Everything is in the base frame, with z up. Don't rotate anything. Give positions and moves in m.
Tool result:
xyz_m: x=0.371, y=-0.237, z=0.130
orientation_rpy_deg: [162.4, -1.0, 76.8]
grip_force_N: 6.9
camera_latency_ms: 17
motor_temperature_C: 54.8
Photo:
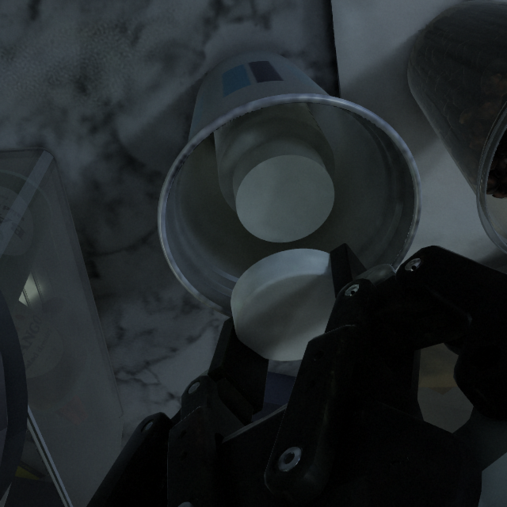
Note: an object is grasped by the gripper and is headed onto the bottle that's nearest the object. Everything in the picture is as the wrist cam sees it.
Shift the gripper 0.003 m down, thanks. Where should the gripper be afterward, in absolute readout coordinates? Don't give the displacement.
x=0.371, y=-0.237, z=0.127
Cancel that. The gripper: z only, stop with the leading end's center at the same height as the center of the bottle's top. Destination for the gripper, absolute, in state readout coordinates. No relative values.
x=0.371, y=-0.237, z=0.098
